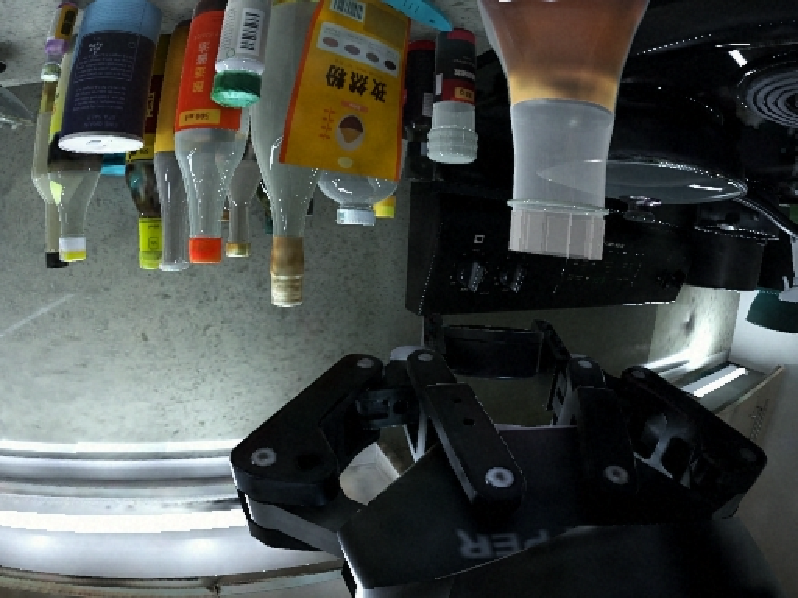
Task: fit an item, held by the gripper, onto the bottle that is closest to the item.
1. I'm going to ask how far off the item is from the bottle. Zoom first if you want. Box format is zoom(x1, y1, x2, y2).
zoom(310, 230, 620, 540)
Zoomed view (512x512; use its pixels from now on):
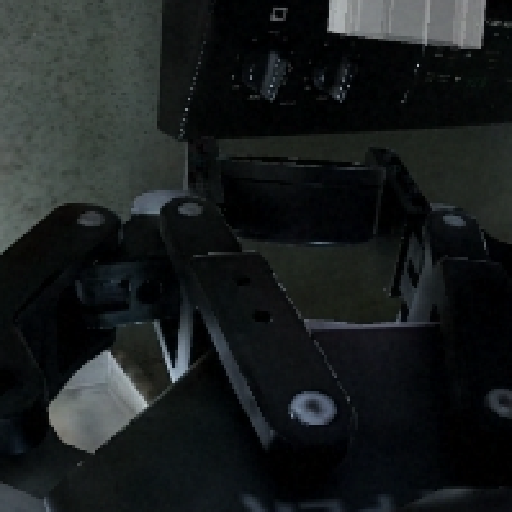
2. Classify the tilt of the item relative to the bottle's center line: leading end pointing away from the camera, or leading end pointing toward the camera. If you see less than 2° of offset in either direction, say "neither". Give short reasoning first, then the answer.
Leading end at (299, 160)
10 mm back along its center line: (296, 202)
If it were straight, that would be at (294, 201)
The difference has a component of 2.3 px toward the camera
At about 1.25 px/mm, that's 2.3 / 1.25 = 1.8 mm
Its back end leans asin(1.8 / 10) = 10° that way, so its leading end points away from the camera
Answer: Away
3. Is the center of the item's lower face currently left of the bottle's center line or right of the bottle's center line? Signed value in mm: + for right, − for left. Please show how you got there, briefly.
Leading end at (299, 160), bottle at (404, 38)
Gap along the axis ≈ 31.3 mm
Pushed straight on, it lands at (312, 28)
Its miss has a component of 93.4 px left
Scale that way ≈ 4.33 px/mm
Offset = 93.4 / 4.33 = 21.6 mm
Answer: -21.6
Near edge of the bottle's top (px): (410, 42)
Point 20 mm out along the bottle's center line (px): (395, 125)
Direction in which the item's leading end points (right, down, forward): [0.06, -1.00, 0.01]
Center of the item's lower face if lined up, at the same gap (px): (388, 173)
